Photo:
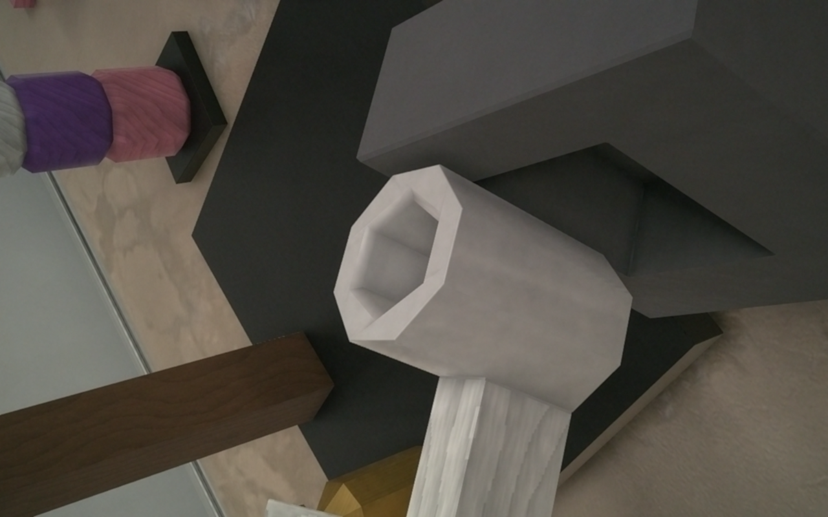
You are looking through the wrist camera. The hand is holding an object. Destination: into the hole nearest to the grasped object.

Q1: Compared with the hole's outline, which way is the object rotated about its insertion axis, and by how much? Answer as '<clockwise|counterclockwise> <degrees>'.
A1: clockwise 2
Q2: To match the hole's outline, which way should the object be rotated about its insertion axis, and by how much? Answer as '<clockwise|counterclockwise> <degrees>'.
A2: counterclockwise 2
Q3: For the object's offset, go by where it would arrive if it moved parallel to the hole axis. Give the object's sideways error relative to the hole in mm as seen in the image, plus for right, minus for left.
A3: -20 mm
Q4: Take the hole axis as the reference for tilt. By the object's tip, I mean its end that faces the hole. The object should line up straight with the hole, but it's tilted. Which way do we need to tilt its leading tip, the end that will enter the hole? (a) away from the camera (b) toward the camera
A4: a
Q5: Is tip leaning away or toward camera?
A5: toward
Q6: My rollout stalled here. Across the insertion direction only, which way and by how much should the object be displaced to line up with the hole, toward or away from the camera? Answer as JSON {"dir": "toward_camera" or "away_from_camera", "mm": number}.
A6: {"dir": "toward_camera", "mm": 1}
